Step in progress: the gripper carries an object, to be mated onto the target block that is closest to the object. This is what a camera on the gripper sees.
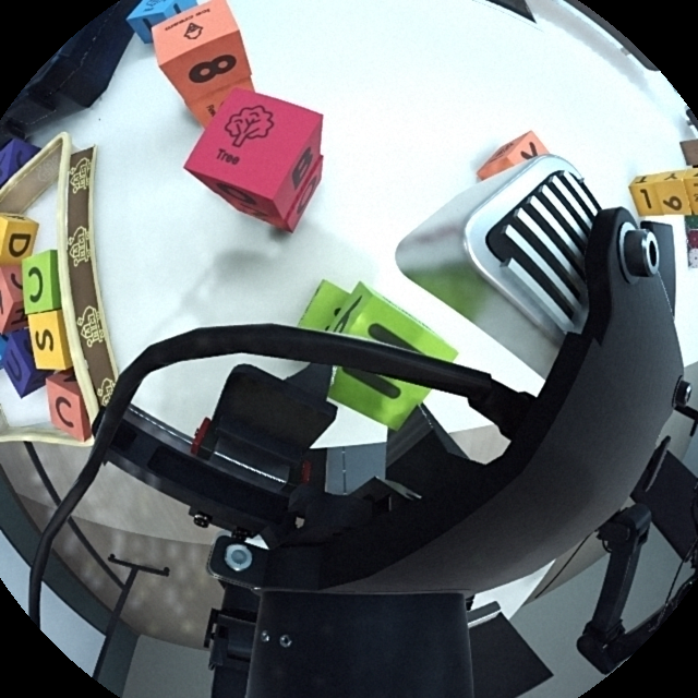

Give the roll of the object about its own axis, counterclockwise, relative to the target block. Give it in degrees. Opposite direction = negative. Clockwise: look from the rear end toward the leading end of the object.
-1.4

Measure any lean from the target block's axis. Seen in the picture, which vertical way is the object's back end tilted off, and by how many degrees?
Down, 5.5°

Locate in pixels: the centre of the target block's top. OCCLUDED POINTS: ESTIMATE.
(340, 333)

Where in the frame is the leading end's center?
(371, 336)

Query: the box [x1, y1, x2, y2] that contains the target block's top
[286, 278, 394, 384]

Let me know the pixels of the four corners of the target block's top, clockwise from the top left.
(326, 278), (394, 319), (354, 384), (286, 349)

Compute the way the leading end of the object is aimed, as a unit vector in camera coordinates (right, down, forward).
[-0.08, -0.35, 0.94]

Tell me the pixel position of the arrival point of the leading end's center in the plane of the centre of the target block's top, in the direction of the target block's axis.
(368, 333)

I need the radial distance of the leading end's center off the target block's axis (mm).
17.6 mm
